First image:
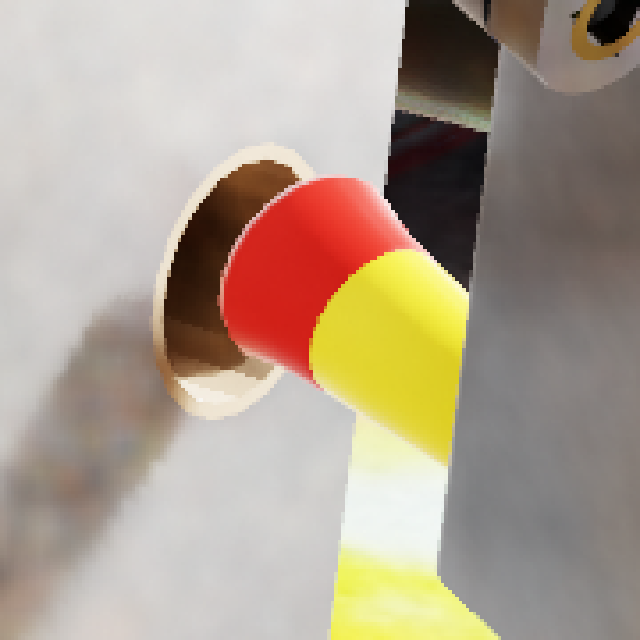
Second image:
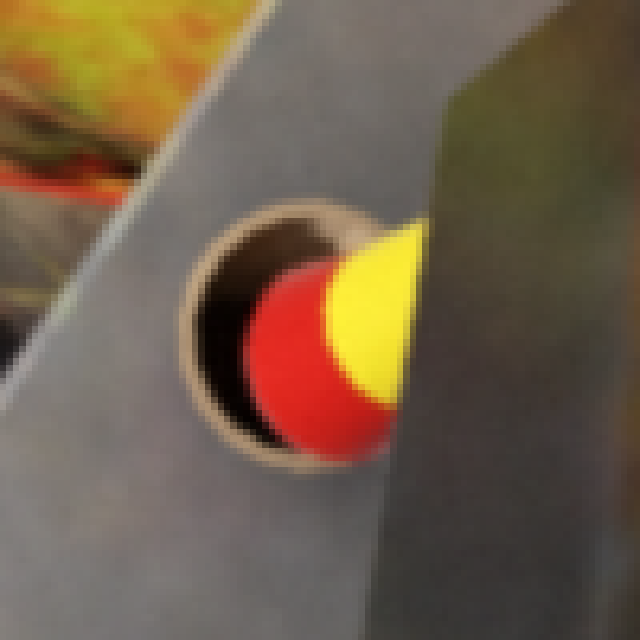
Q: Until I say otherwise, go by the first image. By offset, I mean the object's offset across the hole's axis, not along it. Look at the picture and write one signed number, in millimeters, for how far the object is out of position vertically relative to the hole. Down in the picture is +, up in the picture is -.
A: -2.6 mm

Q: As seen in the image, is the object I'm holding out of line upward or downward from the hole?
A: upward

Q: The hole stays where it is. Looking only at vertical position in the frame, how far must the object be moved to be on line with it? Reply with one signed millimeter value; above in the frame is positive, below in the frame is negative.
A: -2.6 mm

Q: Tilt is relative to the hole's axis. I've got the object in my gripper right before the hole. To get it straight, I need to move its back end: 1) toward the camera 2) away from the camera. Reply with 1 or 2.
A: 2

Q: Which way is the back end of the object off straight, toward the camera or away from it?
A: Toward the camera, by 6°.

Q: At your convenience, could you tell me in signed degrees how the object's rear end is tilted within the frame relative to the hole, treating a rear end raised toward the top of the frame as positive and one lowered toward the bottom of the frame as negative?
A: -17°

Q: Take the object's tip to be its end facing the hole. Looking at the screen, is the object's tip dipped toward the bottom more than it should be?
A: No

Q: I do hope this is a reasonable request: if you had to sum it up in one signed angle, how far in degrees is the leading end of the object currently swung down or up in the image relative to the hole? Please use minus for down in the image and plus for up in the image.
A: +17°

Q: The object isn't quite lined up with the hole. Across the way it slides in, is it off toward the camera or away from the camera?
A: toward

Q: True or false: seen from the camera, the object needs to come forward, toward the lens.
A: False
